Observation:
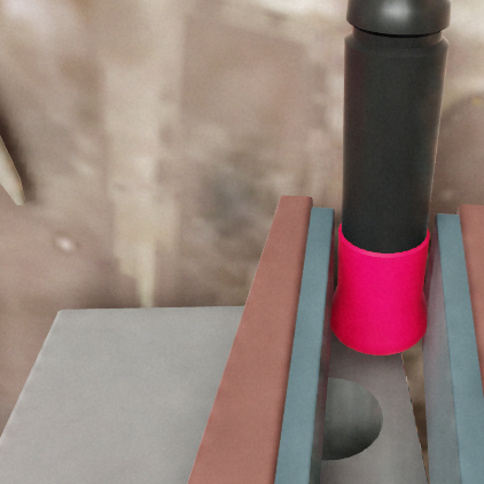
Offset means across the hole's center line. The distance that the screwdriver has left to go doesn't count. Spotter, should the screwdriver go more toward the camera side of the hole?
Yes

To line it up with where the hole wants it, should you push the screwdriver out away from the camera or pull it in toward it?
Pull in

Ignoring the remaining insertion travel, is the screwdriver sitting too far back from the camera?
Yes.

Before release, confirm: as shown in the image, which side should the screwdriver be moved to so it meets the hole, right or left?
Left
